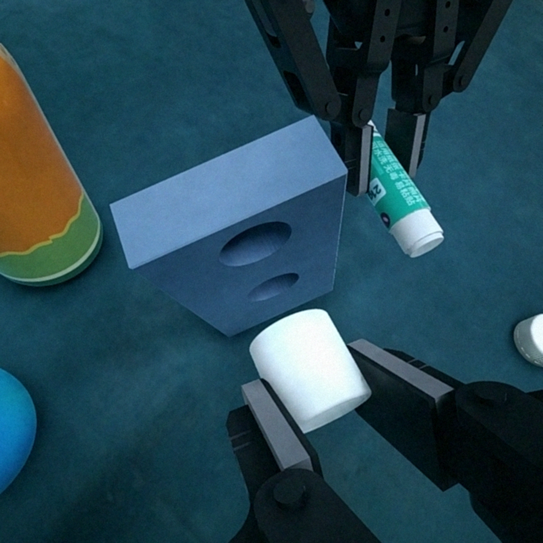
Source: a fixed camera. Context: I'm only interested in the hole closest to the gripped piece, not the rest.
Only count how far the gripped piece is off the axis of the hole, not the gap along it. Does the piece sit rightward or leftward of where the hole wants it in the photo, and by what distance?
Leftward, 2 mm
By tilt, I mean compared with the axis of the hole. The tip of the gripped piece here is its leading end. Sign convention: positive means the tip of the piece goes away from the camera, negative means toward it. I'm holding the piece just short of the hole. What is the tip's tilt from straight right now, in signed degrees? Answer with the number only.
10
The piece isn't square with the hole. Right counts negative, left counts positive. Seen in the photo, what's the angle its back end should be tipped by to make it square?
2°
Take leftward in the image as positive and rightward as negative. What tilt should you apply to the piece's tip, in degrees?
-2°
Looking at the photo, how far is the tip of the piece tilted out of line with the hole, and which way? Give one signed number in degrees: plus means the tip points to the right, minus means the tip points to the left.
-2°
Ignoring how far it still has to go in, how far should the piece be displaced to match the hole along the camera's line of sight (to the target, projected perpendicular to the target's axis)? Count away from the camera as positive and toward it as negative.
+4 mm
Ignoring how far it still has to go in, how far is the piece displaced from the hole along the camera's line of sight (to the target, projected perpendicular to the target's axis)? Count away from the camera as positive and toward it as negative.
-4 mm
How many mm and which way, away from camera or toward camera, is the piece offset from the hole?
4 mm toward the camera.
